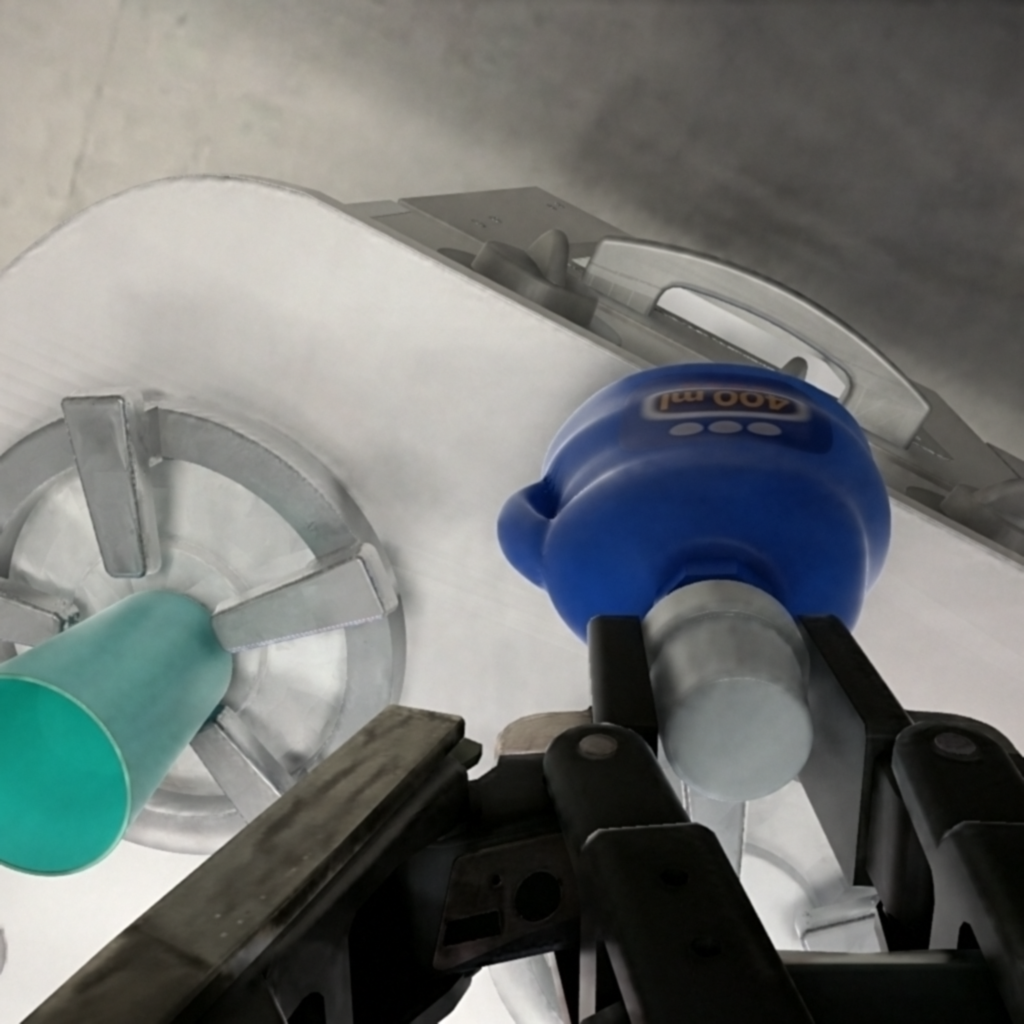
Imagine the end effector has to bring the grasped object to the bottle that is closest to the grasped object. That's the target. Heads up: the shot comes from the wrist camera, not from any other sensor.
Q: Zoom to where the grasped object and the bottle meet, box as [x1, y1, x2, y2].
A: [590, 530, 850, 790]
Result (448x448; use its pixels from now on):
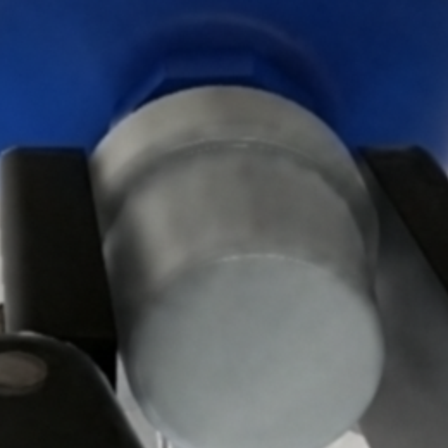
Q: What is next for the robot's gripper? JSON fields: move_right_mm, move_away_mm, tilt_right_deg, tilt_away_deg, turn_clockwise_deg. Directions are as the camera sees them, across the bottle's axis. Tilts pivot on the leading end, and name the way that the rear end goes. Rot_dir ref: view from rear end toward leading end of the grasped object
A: {"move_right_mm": -0.2, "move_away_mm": 0.1, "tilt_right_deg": -7, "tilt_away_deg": -3, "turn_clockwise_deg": 0}
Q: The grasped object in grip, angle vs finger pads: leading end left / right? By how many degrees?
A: Right, 2.1°
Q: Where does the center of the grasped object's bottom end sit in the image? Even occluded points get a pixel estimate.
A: (216, 219)
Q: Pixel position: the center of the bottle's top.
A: (214, 173)
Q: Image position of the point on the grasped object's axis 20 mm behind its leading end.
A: (248, 337)
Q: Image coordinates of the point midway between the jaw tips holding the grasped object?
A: (208, 252)
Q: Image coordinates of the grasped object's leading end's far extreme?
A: (213, 348)
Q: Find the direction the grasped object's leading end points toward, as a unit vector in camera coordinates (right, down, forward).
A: [0.05, -0.33, 0.94]
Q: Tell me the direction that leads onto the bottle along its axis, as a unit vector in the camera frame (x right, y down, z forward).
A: [0.17, -0.28, 0.94]
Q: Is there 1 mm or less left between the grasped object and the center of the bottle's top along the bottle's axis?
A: No
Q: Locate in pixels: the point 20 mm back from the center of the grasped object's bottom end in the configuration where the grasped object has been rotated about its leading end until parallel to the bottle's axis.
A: (215, 324)
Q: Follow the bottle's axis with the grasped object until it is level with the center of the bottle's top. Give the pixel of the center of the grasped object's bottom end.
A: (217, 173)
